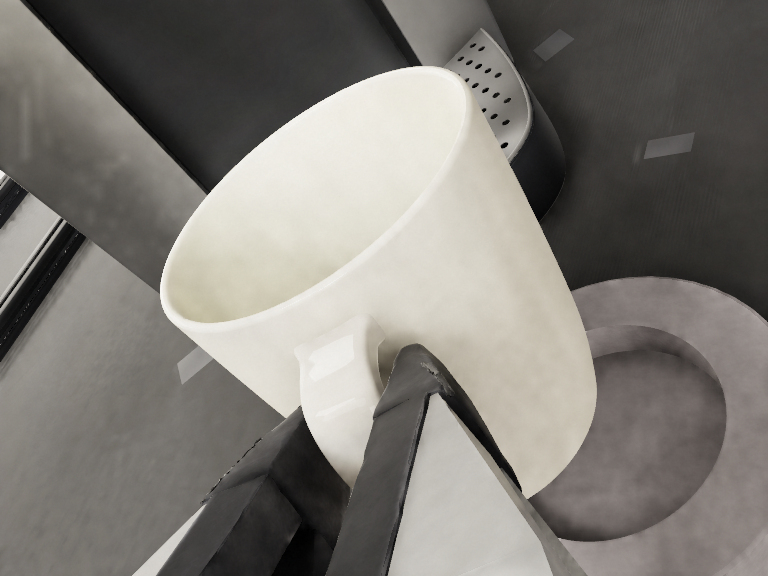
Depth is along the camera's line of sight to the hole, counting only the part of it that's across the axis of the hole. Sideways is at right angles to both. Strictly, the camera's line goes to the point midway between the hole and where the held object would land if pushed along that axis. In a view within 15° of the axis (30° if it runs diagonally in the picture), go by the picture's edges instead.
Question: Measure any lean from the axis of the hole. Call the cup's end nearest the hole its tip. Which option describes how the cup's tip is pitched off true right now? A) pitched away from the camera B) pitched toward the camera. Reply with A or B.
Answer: B

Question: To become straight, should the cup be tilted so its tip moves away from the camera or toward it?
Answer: It should be tilted so its tip moves away from the camera.

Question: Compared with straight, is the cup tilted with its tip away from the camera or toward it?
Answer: It's tilted with its tip toward the camera.

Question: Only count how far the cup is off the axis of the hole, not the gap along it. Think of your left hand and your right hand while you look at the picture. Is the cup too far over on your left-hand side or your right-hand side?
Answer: It's too far over on the left-hand side.

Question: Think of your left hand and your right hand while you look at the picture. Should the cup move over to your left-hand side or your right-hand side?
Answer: It should move over to the right-hand side.

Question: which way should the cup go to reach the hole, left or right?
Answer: right
